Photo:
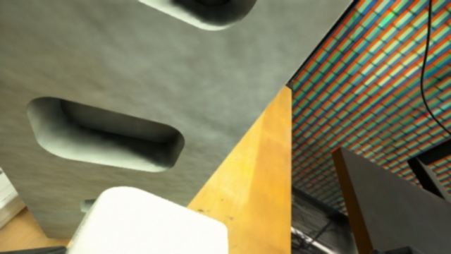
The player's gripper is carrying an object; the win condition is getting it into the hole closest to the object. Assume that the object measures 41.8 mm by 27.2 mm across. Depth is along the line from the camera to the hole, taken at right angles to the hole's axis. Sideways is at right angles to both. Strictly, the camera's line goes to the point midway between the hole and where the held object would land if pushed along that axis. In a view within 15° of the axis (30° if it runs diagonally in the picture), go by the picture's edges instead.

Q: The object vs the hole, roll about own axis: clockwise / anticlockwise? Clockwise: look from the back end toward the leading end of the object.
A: Clockwise

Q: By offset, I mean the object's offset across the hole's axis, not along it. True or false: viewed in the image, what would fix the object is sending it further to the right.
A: False

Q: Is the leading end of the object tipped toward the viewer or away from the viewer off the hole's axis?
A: Away

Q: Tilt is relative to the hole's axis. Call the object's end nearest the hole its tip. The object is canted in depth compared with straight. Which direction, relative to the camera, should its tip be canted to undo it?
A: Toward the camera

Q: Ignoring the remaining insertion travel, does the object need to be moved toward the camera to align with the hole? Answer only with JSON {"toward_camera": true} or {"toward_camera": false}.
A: {"toward_camera": true}

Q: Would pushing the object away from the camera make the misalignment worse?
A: Yes

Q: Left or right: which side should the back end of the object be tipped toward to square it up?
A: Right

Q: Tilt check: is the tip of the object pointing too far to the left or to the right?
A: right

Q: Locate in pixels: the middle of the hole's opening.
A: (114, 143)

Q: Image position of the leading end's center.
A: (161, 225)

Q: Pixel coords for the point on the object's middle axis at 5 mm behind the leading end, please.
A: (157, 242)

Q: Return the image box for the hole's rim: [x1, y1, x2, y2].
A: [26, 97, 184, 171]

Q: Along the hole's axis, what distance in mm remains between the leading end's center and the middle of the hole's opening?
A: 25.1 mm

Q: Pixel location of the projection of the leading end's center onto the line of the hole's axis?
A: (84, 216)

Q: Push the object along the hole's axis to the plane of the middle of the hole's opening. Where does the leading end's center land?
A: (170, 159)
